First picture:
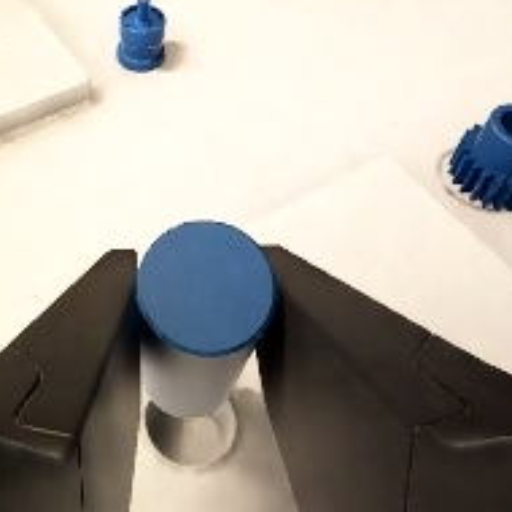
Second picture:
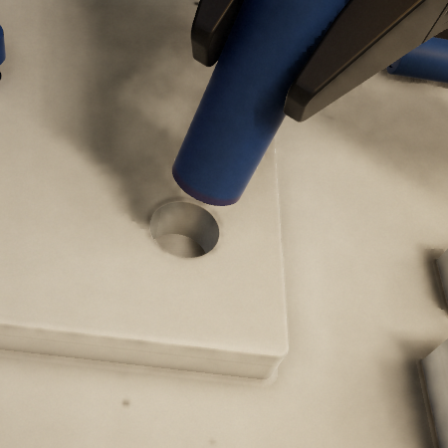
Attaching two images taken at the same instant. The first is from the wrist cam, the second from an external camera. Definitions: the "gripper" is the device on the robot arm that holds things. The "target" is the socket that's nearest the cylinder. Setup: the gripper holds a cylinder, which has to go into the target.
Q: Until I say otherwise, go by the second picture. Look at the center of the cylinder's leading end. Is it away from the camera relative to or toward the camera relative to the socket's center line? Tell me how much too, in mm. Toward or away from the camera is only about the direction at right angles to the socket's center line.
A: 1.5 mm toward

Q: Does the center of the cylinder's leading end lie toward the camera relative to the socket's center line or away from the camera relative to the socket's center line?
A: Toward

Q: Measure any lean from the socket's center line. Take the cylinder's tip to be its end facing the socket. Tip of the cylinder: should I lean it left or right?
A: Right.

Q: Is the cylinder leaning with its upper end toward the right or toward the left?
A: Its upper end is leaning toward the right.

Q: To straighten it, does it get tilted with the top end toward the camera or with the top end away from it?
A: Top toward

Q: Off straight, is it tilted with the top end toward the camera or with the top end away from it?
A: Top away

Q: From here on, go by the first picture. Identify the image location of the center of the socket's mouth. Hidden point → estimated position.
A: (190, 420)

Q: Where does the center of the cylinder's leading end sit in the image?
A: (187, 369)

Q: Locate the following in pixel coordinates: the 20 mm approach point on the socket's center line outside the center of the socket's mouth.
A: (201, 371)

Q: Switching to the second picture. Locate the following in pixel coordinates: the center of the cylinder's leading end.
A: (206, 182)

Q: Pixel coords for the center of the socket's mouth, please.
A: (184, 228)

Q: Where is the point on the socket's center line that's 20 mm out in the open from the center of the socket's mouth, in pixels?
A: (200, 172)

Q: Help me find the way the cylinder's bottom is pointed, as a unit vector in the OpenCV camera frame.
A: [-0.33, 0.69, 0.64]

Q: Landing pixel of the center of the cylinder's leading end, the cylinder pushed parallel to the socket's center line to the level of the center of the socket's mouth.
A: (190, 235)

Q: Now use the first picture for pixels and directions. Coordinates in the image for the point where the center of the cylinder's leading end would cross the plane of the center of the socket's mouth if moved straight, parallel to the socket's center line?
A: (178, 416)

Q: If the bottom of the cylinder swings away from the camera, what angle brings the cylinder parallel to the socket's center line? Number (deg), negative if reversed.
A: -15

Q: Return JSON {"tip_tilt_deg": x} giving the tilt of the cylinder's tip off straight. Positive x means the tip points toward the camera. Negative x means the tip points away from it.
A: {"tip_tilt_deg": -15}

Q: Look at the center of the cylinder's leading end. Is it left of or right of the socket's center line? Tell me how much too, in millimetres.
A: 2.4 mm left

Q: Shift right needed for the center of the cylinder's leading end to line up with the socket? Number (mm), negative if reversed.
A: 2.4
